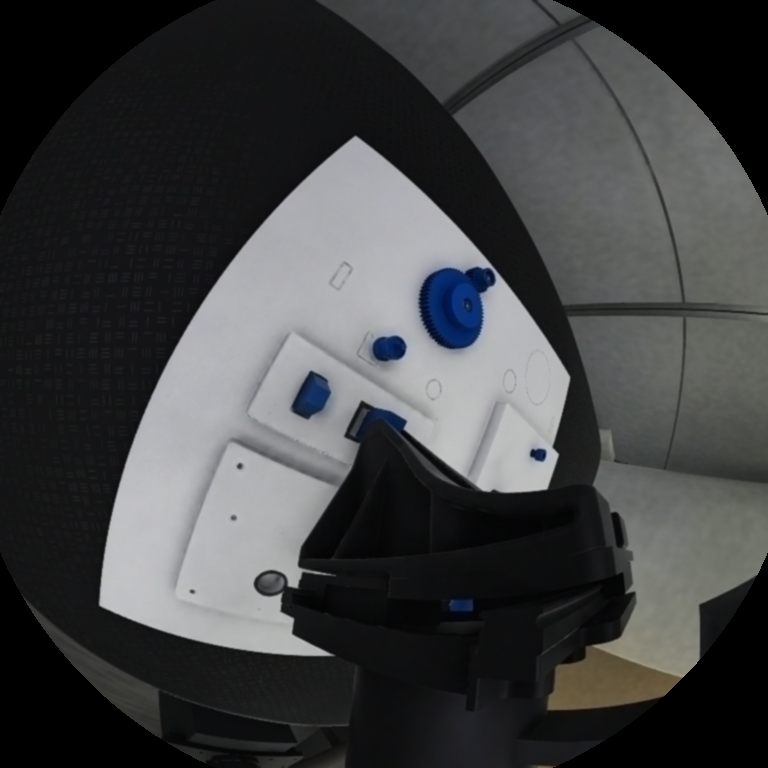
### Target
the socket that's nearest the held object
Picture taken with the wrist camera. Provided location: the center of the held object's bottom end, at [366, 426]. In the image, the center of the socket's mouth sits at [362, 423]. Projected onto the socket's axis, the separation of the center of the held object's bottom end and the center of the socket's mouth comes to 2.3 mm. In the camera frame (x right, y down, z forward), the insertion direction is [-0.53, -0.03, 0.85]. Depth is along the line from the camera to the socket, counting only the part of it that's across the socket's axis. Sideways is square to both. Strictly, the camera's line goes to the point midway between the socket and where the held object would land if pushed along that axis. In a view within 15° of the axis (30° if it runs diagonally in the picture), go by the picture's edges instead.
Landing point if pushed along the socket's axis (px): [364, 425]
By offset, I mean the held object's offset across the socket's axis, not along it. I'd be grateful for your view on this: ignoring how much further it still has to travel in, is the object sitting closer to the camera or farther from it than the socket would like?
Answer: farther
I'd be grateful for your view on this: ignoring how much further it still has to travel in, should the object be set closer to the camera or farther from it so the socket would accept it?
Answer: closer
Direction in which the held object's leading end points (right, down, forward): [-0.50, -0.03, 0.87]
